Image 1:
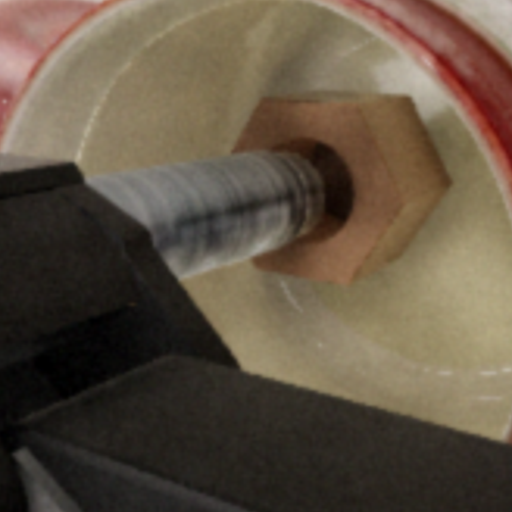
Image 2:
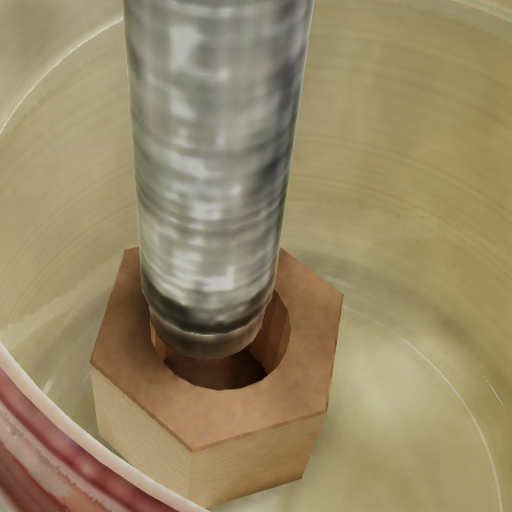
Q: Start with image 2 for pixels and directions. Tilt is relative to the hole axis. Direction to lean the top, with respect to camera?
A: Toward the camera.
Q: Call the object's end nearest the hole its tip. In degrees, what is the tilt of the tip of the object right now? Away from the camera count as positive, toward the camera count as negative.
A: -3°
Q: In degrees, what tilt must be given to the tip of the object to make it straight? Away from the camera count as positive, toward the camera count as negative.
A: +3°
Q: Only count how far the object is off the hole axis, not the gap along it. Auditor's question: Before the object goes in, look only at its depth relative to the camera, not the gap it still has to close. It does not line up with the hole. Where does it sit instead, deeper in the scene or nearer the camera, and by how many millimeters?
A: Deeper in the scene, 0.7 mm
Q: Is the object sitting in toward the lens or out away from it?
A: out
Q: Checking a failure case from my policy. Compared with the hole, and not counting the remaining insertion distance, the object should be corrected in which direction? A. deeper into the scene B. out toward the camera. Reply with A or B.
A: B
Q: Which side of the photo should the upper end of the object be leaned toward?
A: The right.
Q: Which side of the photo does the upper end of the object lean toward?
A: The left.
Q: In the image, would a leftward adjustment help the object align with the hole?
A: No
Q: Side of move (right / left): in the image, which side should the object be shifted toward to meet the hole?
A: Right
